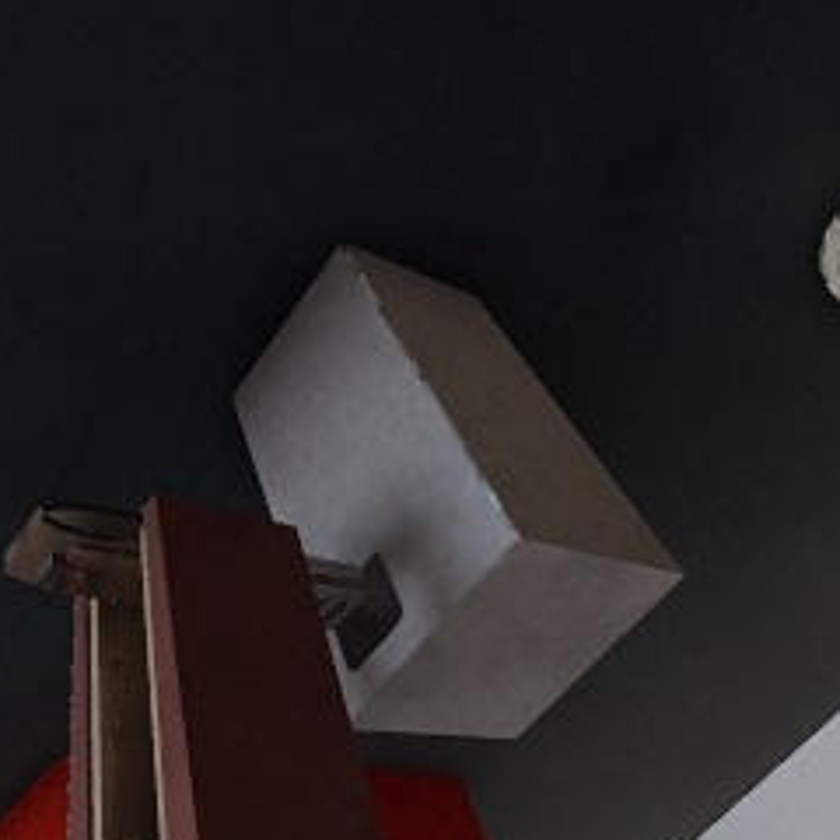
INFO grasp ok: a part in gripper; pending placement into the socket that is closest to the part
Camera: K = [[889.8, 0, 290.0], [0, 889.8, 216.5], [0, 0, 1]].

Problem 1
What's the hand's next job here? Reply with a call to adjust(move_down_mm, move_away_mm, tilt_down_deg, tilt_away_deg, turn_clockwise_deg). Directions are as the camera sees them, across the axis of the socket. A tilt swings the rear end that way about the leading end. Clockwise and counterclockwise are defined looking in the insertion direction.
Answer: adjust(1.6, -1.6, 0, 0, -6)

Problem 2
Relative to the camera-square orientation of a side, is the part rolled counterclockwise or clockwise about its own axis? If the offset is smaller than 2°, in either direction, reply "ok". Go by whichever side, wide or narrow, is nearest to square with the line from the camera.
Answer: counterclockwise
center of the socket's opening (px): (364, 612)
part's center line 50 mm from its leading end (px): (52, 552)
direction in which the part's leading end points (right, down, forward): [0.80, 0.33, 0.50]
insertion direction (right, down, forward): [0.80, 0.33, 0.50]
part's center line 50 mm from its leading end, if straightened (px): (52, 553)
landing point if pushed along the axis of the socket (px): (359, 600)
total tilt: 0.2°
